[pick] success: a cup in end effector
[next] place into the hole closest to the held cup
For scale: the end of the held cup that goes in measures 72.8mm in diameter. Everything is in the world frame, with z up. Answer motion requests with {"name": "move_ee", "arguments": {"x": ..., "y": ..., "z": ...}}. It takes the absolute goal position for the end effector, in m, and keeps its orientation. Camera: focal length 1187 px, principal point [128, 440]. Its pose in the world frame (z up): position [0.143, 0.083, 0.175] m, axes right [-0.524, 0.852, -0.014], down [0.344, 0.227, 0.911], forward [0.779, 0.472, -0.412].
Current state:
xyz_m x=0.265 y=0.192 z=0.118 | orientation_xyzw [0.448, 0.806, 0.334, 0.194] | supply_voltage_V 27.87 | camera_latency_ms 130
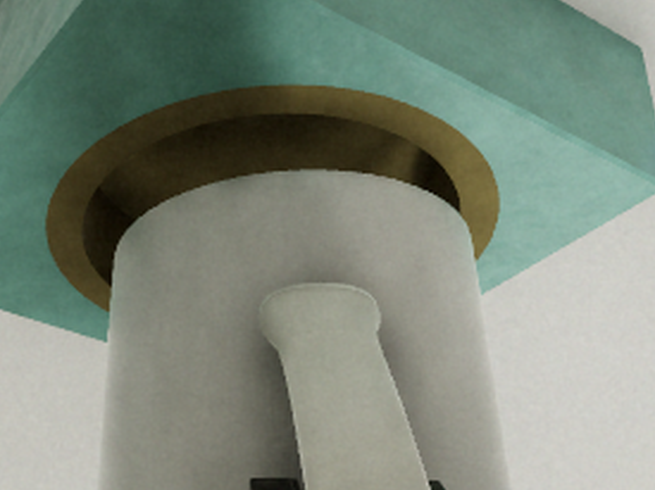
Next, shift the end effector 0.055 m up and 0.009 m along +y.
{"name": "move_ee", "arguments": {"x": 0.265, "y": 0.201, "z": 0.173}}
